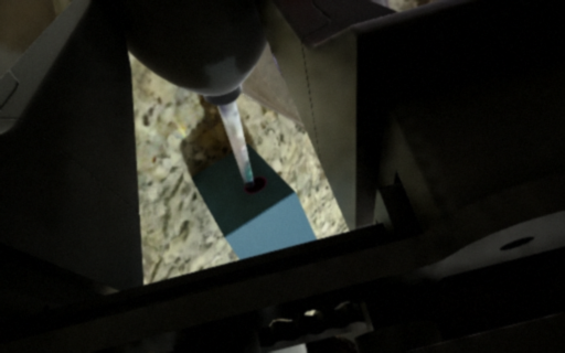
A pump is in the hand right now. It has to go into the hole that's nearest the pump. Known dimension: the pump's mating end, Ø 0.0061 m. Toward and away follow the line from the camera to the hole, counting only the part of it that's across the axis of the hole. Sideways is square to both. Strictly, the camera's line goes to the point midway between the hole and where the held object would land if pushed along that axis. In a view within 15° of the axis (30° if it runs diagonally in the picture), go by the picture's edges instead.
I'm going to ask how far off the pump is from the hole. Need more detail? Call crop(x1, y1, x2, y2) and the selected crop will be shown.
crop(180, 120, 300, 240)
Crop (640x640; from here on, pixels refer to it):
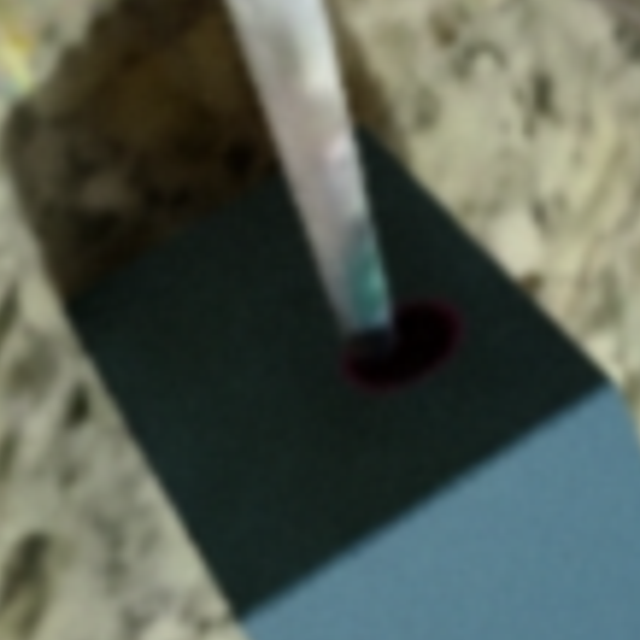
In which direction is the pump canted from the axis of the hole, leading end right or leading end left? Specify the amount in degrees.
7.7° left
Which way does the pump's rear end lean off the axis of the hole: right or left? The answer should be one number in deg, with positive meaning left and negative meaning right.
-7.7
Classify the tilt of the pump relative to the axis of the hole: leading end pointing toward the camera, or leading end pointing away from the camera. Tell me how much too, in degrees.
12.9° away
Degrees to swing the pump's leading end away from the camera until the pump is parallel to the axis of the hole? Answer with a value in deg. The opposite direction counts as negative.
-12.9
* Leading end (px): (373, 348)
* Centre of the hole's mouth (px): (402, 344)
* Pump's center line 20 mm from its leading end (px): (328, 200)
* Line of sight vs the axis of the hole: 53.0°
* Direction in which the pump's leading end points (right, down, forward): [0.12, 0.64, 0.75]
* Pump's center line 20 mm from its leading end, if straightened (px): (284, 184)
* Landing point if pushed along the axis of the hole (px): (377, 355)
